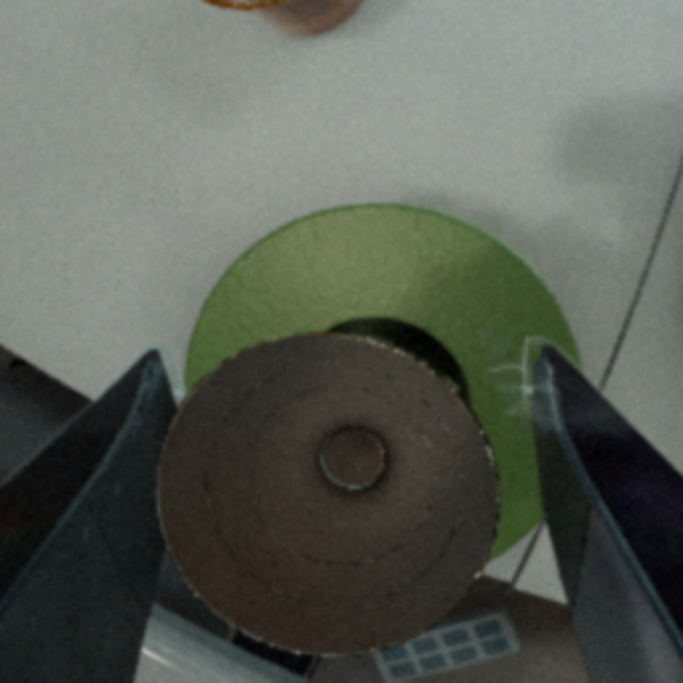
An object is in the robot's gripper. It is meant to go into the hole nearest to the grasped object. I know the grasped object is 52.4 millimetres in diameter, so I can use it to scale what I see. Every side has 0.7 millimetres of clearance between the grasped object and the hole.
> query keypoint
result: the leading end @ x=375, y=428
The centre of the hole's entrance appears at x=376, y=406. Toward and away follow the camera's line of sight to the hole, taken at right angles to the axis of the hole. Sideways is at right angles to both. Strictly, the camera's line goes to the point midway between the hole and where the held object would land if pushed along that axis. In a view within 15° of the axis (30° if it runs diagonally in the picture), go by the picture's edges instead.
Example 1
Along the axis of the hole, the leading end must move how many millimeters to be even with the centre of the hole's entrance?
Unclear at this size: roughly 0 to 14 mm. A closer look would settle it.

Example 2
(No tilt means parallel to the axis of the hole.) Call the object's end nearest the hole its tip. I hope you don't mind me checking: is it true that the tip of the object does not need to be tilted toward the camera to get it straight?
No

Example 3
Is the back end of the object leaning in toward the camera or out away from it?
toward

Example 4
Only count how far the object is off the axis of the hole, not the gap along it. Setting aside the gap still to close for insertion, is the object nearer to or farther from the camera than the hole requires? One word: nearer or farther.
farther

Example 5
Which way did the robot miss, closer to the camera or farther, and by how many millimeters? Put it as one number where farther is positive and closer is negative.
+3.4 mm

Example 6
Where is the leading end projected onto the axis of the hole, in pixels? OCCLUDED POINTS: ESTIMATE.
x=372, y=413

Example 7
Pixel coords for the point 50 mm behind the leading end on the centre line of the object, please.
x=363, y=444

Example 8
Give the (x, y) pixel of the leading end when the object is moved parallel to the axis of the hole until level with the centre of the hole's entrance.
x=379, y=421
